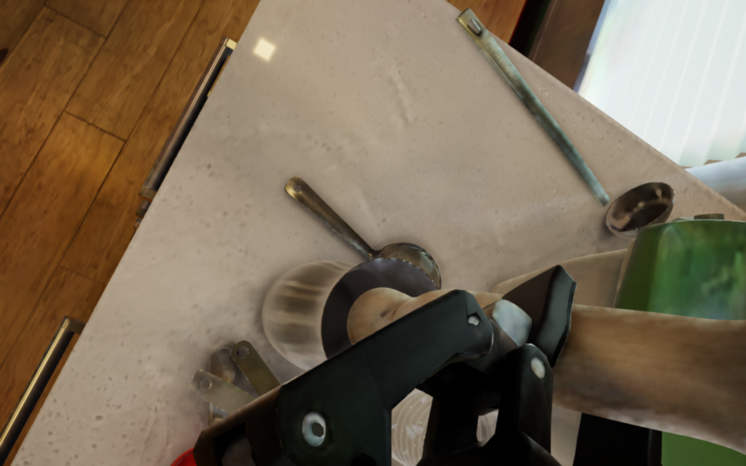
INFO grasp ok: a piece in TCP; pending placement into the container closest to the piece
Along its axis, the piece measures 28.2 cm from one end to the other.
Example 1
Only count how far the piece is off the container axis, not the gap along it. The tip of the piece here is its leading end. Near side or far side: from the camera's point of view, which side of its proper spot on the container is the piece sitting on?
Near side
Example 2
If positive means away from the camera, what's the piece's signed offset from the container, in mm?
-4.9 mm
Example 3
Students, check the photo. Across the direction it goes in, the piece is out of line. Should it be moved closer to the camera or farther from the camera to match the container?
Farther
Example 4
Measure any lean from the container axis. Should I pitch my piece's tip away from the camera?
No.
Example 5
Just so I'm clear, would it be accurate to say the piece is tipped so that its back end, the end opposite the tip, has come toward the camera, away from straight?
Yes
